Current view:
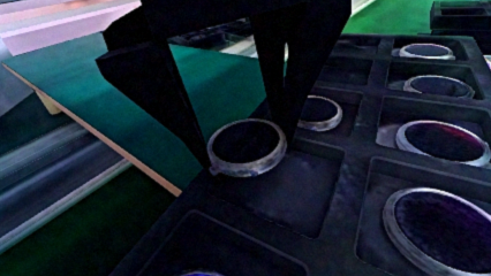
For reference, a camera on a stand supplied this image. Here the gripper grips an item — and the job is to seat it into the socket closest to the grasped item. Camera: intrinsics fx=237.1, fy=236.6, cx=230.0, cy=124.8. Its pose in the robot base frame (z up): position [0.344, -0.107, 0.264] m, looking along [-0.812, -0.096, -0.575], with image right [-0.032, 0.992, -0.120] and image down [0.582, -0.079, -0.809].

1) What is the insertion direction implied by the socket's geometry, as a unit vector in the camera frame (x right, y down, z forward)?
[0.12, 0.81, 0.58]

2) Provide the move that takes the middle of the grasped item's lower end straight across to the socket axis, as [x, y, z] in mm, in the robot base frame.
[6.3, 17.7, 0.0]

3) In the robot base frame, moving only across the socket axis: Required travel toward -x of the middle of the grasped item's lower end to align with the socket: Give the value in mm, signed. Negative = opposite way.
-6.3

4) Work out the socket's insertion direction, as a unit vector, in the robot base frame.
[0.00, 0.00, -1.00]

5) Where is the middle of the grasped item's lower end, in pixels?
(247, 150)

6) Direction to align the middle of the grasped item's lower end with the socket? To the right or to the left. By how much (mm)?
right, 18.0 mm

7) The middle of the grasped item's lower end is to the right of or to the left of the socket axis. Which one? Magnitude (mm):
left, 18.0 mm

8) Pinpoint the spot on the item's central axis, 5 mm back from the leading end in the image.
(245, 143)

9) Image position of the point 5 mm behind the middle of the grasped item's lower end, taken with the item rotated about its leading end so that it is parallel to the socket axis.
(246, 143)

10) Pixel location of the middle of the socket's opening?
(279, 169)

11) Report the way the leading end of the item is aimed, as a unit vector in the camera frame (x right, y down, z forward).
[0.20, 0.81, 0.55]

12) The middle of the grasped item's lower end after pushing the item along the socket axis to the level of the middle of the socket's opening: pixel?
(248, 163)

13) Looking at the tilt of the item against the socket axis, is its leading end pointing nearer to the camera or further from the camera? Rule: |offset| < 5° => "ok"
ok

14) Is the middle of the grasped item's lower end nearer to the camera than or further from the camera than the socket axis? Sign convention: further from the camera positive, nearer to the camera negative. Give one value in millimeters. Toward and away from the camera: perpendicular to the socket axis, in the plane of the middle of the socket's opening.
5.6

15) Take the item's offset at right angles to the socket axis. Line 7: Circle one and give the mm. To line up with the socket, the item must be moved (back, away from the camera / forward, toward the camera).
Forward, toward the camera, 5.6 mm

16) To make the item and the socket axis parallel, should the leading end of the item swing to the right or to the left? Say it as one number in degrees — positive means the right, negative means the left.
-4

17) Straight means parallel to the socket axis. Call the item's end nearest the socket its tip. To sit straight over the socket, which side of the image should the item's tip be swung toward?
Left

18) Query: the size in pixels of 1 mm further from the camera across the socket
1.3

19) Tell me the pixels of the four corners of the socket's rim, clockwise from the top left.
(256, 126), (347, 148), (318, 242), (204, 191)
